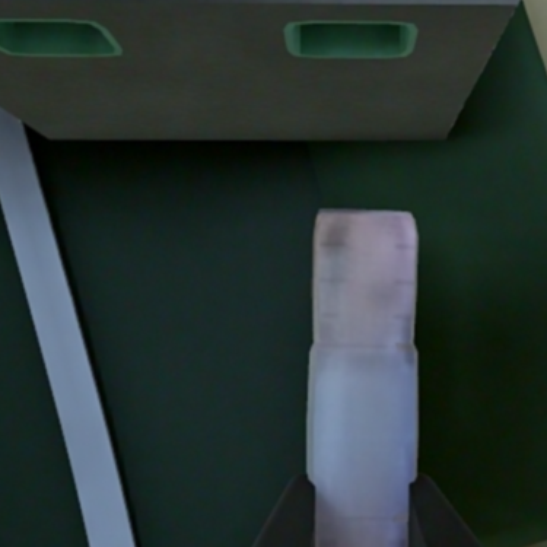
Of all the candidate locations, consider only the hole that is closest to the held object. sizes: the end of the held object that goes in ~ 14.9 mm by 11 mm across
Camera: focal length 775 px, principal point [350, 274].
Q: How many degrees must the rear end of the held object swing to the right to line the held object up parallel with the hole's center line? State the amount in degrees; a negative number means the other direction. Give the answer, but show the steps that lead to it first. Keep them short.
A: Leading end at [364, 212]
30 mm back along its center line: [361, 421]
If it were straight, that would be at [364, 419]
The difference has a component of 3.0 px to the left
At about 7.03 px/mm, that's 3.0 / 7.03 = 0.4 mm
Its rear end leans asin(0.4 / 30) = 1° that way, so its leading end points to the right
Final answer: 1

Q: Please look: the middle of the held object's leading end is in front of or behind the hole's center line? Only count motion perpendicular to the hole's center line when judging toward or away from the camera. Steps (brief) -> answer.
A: Leading end at [364, 212], hole at [350, 40]
Gap along the axis ≈ 22.2 mm
Pushed straight in, it lands at [364, 64]
Its miss has a component of 23.8 px away from the viewer
Scale that way ≈ 2.51 px/mm
Offset = 23.8 / 2.51 = 9.5 mm
Final answer: behind

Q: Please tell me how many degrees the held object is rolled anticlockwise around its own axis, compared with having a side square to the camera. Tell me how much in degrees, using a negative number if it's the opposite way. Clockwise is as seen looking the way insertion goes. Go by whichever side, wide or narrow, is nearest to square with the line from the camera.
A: -6

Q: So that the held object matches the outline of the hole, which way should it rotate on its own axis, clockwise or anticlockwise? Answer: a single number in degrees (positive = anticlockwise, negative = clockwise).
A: 4
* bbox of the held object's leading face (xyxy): [314, 204, 417, 220]
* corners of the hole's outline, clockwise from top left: [289, 23], [412, 23], [404, 56], [295, 55]
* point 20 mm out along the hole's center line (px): [350, 185]
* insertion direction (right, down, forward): [0.00, -1.00, 0.07]
